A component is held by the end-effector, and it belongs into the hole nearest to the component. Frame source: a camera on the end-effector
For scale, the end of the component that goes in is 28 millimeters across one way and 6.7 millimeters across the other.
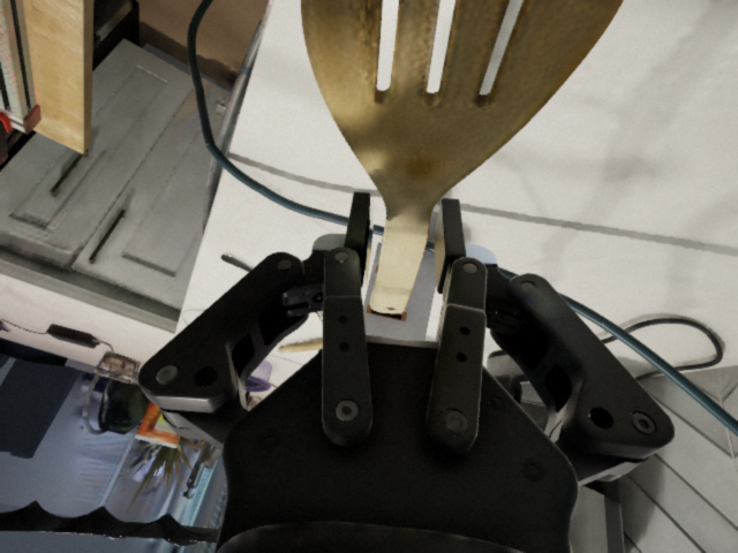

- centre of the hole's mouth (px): x=386, y=312
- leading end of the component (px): x=386, y=310
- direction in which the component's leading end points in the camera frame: [0.00, 0.31, 0.95]
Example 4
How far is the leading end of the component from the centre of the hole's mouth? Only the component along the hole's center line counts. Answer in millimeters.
Can't tell exactly from nearly end-on: probably 0 to 20 mm. A look from the side would settle it.
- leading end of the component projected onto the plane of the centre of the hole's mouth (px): x=386, y=311
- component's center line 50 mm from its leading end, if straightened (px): x=387, y=304
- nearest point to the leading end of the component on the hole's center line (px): x=386, y=310
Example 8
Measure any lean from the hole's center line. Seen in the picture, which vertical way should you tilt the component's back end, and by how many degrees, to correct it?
Down, 9°
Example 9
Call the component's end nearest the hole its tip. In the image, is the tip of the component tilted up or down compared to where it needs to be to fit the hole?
down
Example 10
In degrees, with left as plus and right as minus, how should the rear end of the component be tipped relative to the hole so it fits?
+2°
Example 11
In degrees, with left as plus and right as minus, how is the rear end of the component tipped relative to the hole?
-2°
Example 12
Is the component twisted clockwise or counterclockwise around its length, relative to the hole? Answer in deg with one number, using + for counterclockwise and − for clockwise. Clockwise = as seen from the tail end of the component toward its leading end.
7
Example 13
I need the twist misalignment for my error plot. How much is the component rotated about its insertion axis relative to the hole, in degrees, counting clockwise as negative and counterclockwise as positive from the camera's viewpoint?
7°
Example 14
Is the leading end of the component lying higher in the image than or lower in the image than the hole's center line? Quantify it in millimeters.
higher, 1 mm
